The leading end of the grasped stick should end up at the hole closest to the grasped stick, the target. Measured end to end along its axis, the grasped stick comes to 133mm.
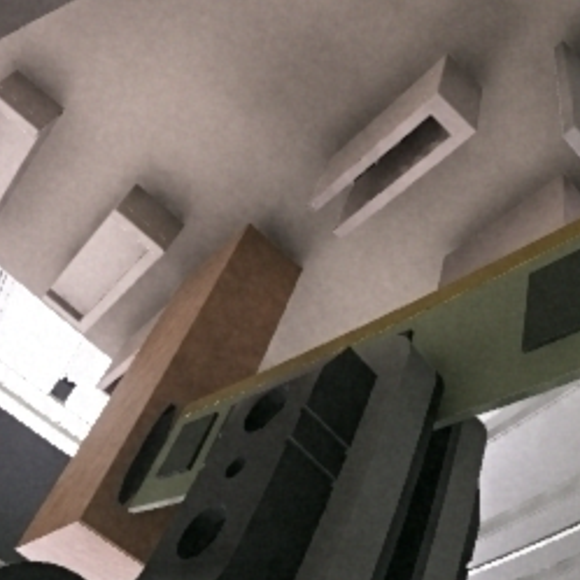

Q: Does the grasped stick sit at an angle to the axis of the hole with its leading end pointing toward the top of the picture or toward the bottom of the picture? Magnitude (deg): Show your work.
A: Leading end at [160, 457]
50 mm back along its center line: [360, 383]
If it were straight, that would be at [344, 352]
The difference has a component of 35.1 px toward the bottom of the picture
At about 7.31 px/mm, that's 35.1 / 7.31 = 4.8 mm
Its tail end leans asin(4.8 / 50) = 6° that way, so its leading end points toward the top of the picture
=> Up, 6°
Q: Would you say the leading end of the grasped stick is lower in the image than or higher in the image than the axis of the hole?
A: Lower
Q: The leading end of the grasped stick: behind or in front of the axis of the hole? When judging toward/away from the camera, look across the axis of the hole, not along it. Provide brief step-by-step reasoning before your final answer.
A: Leading end at [160, 457], hole at [148, 452]
Gap along the axis ≈ 8.3 mm
Pushed straight in, it lands at [139, 468]
Its miss has a component of 15.9 px toward the viewer
Scale that way ≈ 4.21 px/mm
Offset = 15.9 / 4.21 = 3.8 mm
=> In front
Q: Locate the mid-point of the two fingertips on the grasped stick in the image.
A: [372, 442]
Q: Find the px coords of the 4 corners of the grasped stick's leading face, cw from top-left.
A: [185, 405], [190, 409], [133, 512], [127, 508]
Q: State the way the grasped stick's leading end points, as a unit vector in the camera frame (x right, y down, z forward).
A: [-0.57, 0.39, 0.72]
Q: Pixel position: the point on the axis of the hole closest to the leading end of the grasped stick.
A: [169, 440]
